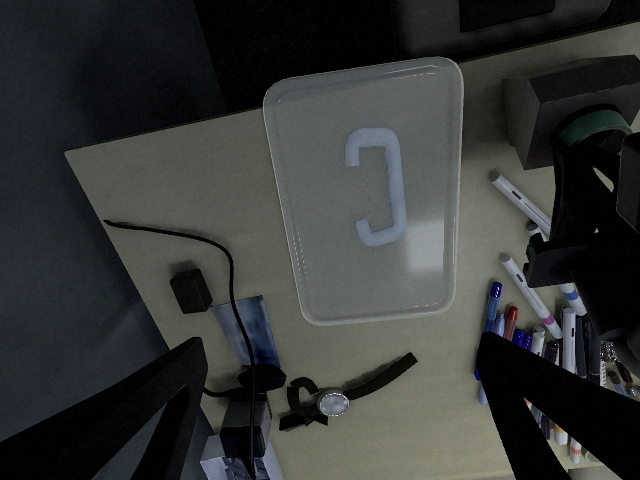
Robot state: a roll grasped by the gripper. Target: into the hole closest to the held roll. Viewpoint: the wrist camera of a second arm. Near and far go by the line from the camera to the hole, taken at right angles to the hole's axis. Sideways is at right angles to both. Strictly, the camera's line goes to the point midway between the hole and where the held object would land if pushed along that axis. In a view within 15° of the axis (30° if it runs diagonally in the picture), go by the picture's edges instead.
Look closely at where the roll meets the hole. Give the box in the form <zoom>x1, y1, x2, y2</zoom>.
<zoom>510, 30, 640, 160</zoom>
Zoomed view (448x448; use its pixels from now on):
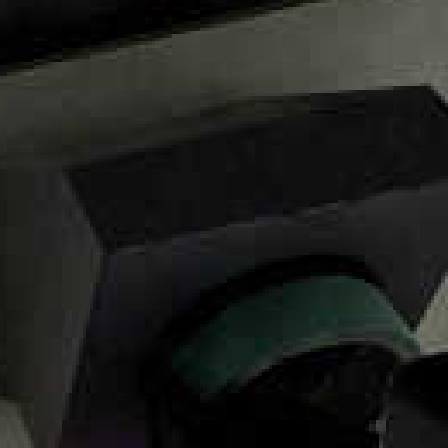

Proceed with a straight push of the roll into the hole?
No. Move the roll 3 mm nearer to the camera. Then slide it straight in.

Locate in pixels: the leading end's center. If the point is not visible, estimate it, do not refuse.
[267, 359]

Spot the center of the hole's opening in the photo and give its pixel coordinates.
[255, 344]

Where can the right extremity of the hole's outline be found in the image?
[382, 279]

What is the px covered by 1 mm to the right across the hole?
5.8

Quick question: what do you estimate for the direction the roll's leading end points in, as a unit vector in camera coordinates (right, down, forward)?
[0.02, -0.83, 0.55]

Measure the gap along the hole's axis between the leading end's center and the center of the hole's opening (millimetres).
3

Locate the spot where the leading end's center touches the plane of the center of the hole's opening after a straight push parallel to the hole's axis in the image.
[261, 349]

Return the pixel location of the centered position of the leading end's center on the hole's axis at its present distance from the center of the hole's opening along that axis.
[260, 354]
